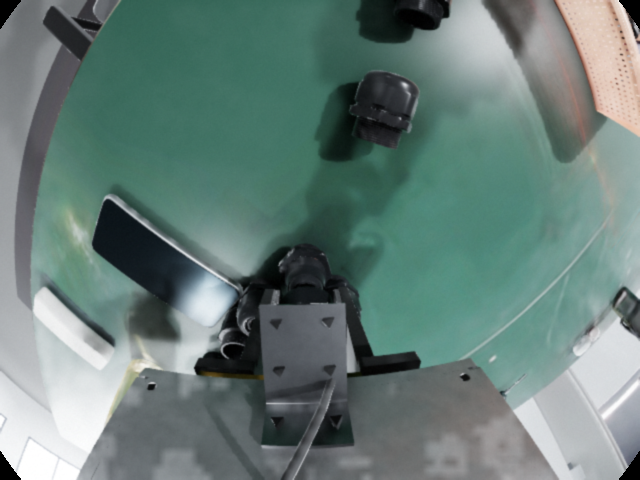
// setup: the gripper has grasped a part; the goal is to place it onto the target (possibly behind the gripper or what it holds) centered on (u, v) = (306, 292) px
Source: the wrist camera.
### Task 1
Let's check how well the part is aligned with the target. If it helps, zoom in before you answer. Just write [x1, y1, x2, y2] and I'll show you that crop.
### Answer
[260, 240, 360, 340]
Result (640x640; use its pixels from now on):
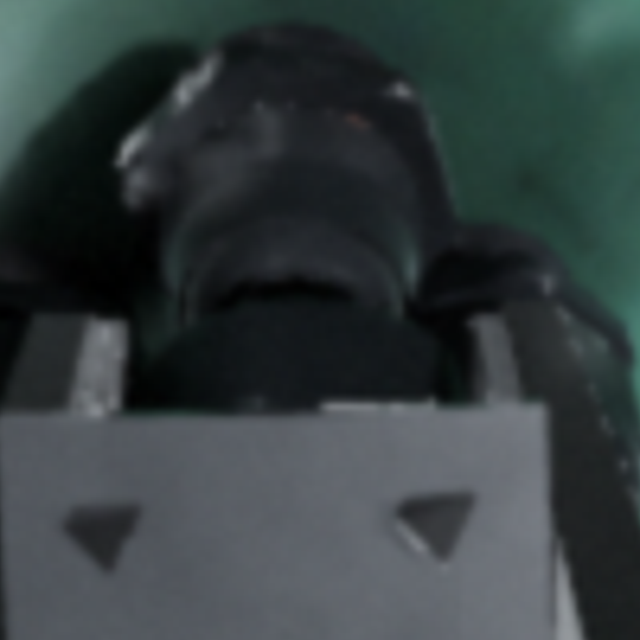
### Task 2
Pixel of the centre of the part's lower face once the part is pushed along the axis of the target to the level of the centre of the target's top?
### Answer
x=296, y=370
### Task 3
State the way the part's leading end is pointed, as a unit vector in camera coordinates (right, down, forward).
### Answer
[-0.07, -0.57, 0.82]
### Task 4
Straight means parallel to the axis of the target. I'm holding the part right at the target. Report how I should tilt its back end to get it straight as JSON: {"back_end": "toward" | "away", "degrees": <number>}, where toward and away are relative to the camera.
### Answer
{"back_end": "toward", "degrees": 6}
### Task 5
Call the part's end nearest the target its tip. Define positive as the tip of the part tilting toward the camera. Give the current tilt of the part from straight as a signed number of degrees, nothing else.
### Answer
6
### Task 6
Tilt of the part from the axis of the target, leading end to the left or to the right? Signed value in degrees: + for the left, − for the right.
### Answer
0
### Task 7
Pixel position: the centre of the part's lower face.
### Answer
x=297, y=412
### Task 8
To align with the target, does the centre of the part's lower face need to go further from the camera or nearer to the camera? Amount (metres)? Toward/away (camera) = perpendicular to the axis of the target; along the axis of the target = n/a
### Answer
Nearer, 0.0054 m
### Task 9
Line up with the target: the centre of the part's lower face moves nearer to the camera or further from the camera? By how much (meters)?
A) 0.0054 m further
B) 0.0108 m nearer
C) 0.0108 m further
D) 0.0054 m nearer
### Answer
D
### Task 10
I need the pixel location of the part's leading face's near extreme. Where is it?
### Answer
x=293, y=293
